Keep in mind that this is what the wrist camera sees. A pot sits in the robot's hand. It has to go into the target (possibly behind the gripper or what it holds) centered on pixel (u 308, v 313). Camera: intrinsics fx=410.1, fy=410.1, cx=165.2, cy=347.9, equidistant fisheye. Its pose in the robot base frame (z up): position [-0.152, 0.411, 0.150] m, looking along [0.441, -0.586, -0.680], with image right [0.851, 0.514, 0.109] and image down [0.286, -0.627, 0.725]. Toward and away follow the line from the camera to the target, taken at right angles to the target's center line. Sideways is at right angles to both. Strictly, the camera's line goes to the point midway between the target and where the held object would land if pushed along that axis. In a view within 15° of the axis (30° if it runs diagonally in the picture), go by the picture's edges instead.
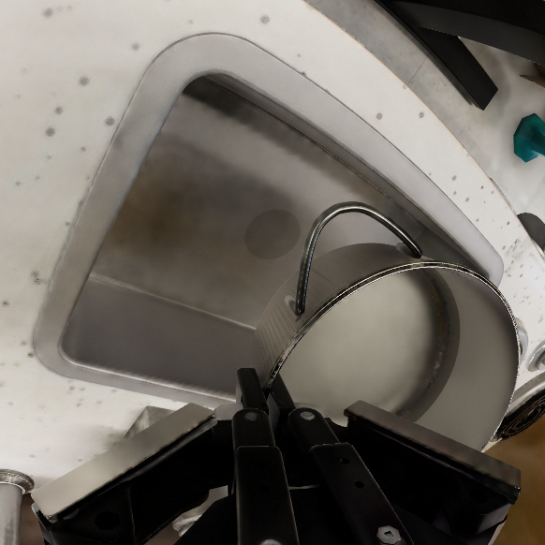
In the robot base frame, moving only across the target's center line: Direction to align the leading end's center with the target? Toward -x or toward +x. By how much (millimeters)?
-x, 24.5 mm
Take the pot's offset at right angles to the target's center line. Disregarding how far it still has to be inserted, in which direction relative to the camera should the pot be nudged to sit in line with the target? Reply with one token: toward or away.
toward
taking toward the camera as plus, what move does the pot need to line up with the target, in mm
+20.9 mm
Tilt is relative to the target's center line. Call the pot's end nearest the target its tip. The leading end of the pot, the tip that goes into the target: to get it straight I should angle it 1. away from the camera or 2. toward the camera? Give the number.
2
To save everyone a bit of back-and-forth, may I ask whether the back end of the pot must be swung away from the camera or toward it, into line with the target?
Away
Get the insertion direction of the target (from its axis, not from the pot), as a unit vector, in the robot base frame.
[0.00, 0.00, -1.00]
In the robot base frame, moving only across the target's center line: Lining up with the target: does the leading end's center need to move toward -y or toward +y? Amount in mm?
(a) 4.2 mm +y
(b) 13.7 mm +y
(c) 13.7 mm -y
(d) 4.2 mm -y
d
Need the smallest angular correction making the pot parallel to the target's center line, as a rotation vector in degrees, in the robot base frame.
[13, 17, 0]
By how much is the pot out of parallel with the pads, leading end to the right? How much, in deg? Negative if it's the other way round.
-1
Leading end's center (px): x=354, y=348
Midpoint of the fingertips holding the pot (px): x=255, y=387
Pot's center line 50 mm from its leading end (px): x=394, y=399
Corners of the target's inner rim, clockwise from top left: x=199, y=58, x=493, y=281, x=341, y=423, x=51, y=359
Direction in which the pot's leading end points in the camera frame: [0.03, -0.44, 0.90]
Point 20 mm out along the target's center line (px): x=321, y=339
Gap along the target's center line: 19.8 mm
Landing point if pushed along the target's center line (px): x=340, y=322
